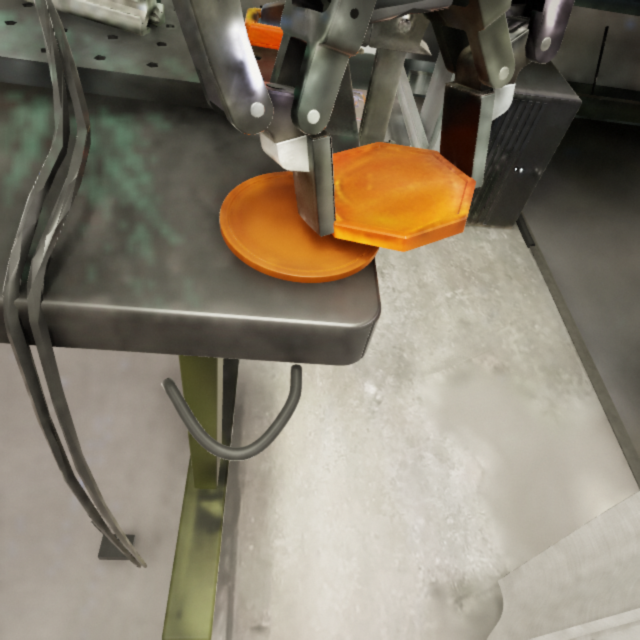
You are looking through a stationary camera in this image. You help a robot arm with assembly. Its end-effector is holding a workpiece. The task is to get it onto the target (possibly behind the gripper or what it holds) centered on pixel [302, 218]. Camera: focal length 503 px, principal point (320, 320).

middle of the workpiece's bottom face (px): (389, 198)
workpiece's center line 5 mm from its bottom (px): (390, 188)
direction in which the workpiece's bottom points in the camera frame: [0.01, 0.66, 0.75]
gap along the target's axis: 9.7 mm
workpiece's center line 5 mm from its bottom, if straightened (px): (392, 188)
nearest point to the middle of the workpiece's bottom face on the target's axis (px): (305, 199)
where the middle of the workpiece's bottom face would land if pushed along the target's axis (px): (383, 217)

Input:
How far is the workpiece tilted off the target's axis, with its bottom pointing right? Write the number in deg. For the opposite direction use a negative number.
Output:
9

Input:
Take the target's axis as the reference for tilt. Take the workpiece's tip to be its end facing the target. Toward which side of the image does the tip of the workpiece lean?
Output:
Right

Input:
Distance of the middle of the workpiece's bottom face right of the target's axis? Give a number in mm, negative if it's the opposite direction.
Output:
32.7

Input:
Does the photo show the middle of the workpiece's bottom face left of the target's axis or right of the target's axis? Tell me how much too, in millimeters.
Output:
32.7 mm right

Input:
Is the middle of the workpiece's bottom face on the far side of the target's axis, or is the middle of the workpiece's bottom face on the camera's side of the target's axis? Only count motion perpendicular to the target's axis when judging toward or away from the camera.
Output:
far side

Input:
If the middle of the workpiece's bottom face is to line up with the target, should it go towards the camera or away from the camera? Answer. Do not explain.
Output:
towards
